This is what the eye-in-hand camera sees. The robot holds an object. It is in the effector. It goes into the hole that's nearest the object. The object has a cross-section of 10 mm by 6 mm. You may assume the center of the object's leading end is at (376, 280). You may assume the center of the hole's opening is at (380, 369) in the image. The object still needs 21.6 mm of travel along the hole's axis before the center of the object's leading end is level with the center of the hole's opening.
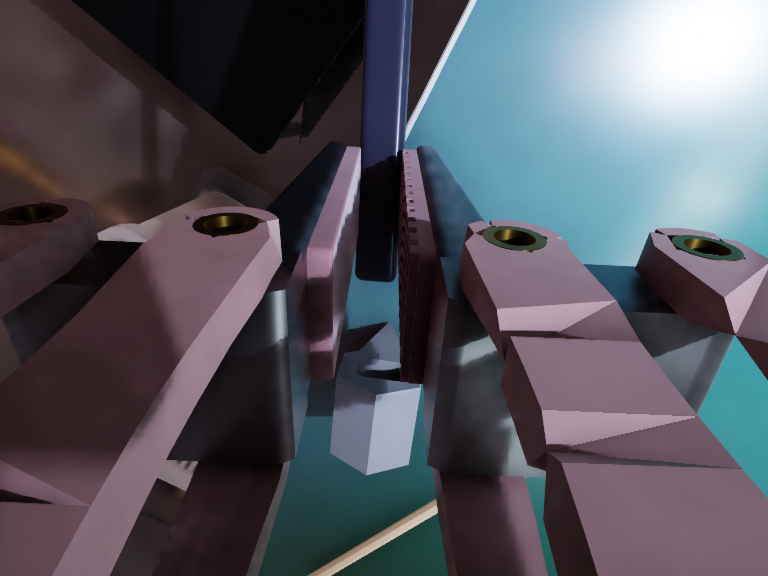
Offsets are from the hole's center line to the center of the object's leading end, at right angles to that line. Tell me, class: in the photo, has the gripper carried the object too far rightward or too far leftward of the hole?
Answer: It has carried it too far leftward.

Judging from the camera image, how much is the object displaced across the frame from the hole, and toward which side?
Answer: 3.7 mm toward the left

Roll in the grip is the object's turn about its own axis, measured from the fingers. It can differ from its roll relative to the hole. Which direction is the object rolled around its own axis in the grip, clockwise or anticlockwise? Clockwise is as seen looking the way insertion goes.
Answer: Clockwise

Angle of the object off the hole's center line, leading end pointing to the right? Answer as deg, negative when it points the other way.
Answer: 4

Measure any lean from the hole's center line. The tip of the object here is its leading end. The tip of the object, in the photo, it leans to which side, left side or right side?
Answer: right

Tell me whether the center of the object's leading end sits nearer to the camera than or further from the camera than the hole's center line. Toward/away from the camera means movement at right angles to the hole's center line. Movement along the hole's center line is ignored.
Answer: Further

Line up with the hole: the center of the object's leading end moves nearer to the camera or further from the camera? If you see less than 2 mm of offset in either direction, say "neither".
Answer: Nearer

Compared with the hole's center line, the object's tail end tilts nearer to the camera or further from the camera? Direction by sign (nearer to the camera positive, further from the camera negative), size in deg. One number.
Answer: -10

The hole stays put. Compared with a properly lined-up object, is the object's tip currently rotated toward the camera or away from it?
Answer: The tip is rotated 10° toward the camera.

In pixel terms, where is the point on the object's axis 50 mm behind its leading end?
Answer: (386, 55)

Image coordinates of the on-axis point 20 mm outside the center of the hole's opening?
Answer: (390, 294)

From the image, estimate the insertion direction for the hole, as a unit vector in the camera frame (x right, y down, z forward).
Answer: [-0.11, 0.93, 0.36]

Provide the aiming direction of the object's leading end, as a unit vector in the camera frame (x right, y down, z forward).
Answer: [-0.05, 0.98, 0.20]

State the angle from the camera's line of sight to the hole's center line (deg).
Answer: 59 degrees

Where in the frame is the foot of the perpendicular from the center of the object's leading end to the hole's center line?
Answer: (391, 288)

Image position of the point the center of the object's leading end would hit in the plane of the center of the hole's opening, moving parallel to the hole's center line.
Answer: (367, 359)

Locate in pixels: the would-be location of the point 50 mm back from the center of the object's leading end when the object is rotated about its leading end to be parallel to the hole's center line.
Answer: (402, 49)
